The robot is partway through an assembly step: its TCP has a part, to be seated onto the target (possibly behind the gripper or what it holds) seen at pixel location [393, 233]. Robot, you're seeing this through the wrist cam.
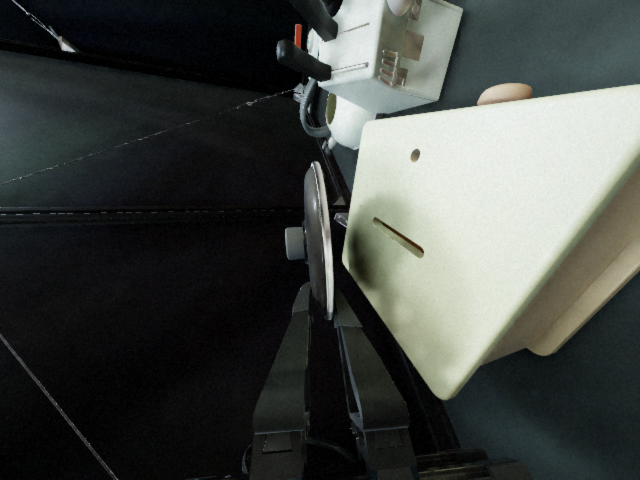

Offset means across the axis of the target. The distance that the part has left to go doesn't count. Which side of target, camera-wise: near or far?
Far.

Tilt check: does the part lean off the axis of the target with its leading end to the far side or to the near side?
near side

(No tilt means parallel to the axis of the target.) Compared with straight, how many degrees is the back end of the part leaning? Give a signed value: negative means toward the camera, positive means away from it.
+13°

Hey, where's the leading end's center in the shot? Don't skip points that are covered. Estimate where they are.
(323, 240)

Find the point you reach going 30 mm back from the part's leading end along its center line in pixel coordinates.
(287, 243)

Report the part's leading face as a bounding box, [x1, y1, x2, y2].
[317, 168, 335, 311]

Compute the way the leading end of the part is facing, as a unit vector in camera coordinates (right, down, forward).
[0.99, -0.08, 0.07]

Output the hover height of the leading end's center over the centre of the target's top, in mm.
43.3 mm

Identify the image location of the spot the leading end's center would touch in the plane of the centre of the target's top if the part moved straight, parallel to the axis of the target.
(369, 237)

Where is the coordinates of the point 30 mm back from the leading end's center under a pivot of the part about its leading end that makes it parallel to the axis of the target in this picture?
(287, 243)
